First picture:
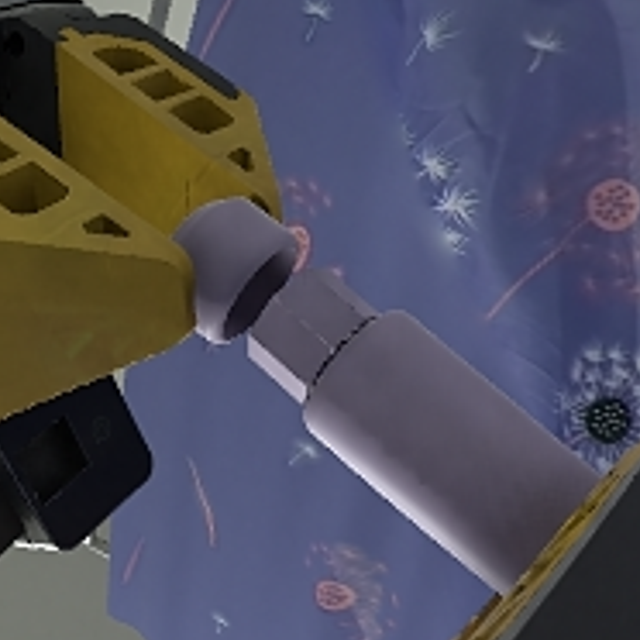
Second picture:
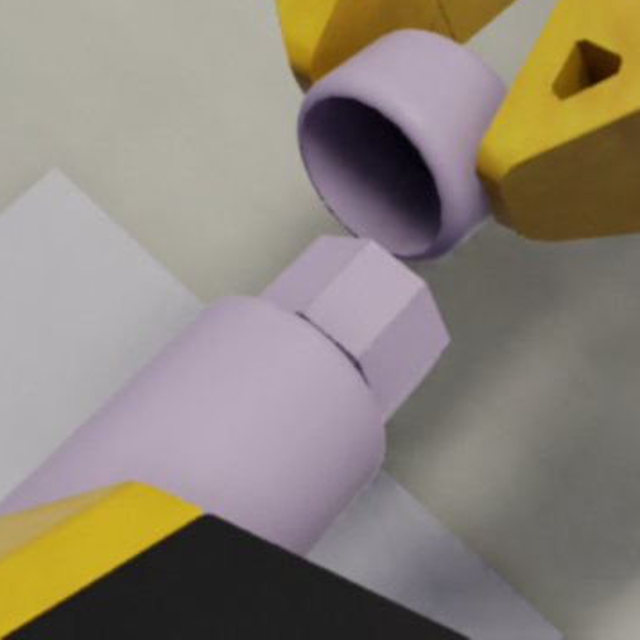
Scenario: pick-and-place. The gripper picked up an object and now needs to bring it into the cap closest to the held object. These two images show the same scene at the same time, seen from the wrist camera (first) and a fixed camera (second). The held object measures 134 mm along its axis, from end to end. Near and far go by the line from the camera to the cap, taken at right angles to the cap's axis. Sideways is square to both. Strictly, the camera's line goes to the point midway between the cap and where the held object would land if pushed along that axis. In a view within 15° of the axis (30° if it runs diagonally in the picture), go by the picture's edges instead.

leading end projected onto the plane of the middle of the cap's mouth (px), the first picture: [246, 279]
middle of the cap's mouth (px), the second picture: [369, 176]
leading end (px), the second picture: [374, 303]
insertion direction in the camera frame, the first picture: [-0.80, -0.60, -0.03]
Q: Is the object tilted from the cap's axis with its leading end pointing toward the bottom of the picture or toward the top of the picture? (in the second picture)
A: up
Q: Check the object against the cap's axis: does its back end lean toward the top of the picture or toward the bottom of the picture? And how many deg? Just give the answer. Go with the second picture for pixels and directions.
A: down, 5°
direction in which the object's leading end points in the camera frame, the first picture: [-0.77, -0.64, 0.06]
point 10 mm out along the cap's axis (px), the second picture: [301, 229]
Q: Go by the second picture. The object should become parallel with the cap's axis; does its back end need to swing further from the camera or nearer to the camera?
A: further
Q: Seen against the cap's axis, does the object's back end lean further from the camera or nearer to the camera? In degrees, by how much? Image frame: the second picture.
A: nearer, 3°
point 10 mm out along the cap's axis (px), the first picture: [308, 330]
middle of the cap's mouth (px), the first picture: [259, 293]
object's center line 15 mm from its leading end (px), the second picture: [281, 403]
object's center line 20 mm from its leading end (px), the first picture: [388, 400]
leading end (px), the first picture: [286, 311]
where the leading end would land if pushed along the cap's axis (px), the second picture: [426, 260]
